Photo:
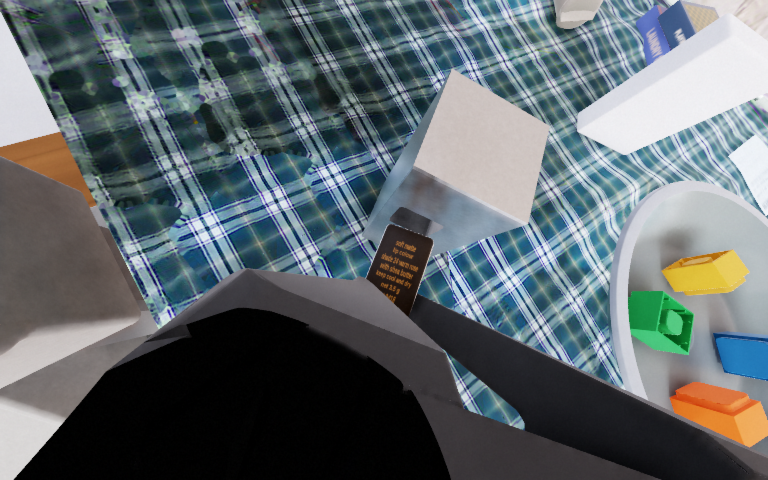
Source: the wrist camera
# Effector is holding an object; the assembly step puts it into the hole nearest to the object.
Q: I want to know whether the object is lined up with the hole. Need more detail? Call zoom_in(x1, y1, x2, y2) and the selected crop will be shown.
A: zoom_in(330, 160, 480, 310)
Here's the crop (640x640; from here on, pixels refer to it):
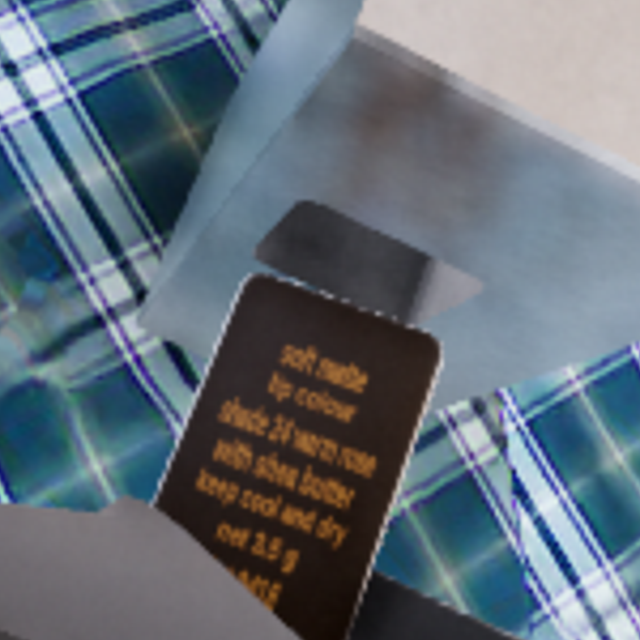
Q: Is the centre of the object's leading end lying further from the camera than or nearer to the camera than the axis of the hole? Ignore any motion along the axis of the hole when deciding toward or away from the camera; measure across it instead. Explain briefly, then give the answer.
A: Leading end at [339, 327], hole at [360, 269]
Gap along the axis ≈ 7.9 mm
Pushed straight in, it lands at [365, 256]
Its miss has a component of 14.3 px nearer to the camera
Scale that way ≈ 3.9 px/mm
Offset = 14.3 / 3.9 = 3.7 mm
=> nearer
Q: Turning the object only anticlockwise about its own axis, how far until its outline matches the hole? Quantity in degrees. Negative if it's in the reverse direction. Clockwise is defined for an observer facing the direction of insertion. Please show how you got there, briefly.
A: Across its leading end, its midline runs from [248, 293] to [431, 361]
Matched to the hole, that would run from [251, 286] to [424, 366]
So it's rolled about 14° anticlockwise
=> -14
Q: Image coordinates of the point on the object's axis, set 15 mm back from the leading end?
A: [285, 471]
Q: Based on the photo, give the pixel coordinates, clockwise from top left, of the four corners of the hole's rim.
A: [303, 195], [492, 285], [407, 331], [246, 256]
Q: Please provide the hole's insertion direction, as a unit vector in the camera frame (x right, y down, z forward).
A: [0.36, -0.89, 0.29]
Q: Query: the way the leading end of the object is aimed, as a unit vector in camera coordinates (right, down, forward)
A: [0.36, -0.89, 0.27]
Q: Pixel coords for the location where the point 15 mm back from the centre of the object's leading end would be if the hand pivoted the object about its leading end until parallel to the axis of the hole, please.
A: [286, 471]
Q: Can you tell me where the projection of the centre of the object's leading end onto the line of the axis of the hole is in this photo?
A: [335, 338]
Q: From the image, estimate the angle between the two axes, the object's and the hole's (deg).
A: 1
